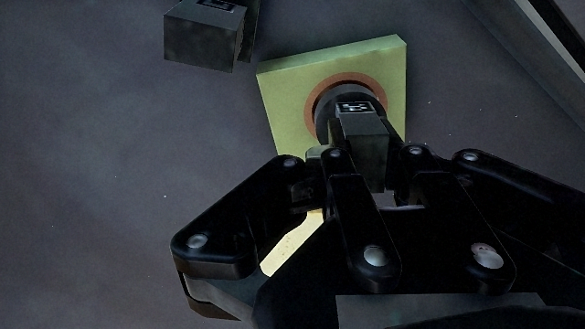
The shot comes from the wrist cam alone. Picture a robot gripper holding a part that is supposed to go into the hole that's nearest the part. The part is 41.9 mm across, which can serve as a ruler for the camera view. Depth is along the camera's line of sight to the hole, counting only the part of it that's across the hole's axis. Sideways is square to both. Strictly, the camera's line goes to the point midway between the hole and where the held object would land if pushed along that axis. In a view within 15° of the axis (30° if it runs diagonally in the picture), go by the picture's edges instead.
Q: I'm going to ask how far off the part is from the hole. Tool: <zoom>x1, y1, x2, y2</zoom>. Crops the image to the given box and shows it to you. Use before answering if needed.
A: <zoom>240, 50, 420, 230</zoom>
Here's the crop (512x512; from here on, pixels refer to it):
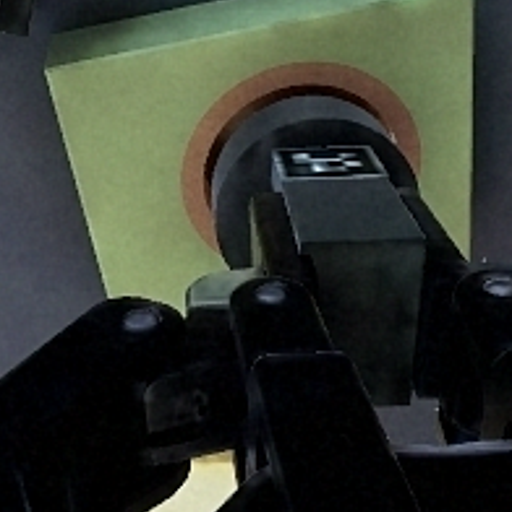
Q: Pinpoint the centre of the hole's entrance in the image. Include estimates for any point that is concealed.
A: [300, 177]
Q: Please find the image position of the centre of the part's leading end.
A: [306, 188]
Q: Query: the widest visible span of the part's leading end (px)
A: 192 px
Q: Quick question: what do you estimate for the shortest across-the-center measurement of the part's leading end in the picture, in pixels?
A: 176 px
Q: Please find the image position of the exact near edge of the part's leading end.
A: [277, 101]
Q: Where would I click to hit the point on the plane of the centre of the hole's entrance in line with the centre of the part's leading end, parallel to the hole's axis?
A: [301, 175]
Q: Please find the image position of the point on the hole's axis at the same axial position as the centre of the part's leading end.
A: [304, 190]
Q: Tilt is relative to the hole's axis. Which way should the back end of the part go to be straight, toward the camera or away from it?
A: Away from the camera, by 10°.
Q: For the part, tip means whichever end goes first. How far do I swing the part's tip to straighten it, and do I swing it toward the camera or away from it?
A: 10°, toward the camera
